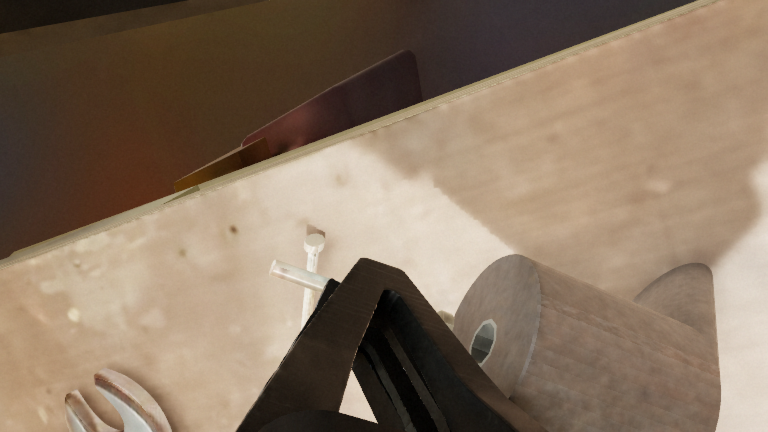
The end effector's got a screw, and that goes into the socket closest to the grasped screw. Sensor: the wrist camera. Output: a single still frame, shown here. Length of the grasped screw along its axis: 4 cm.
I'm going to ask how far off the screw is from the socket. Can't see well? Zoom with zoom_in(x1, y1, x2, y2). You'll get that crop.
zoom_in(420, 280, 540, 400)
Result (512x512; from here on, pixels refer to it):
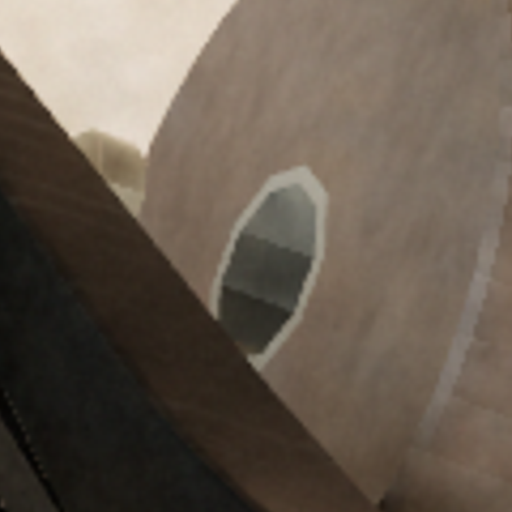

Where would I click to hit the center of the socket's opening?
[266, 271]

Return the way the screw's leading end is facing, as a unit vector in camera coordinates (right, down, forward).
[0.91, 0.35, 0.25]

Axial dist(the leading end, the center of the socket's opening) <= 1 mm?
No

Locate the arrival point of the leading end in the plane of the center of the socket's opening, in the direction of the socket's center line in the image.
[313, 280]

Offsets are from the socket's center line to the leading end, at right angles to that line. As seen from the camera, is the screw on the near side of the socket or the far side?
near

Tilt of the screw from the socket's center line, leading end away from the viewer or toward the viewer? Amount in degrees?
0.3 degrees toward

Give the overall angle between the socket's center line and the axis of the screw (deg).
1.6
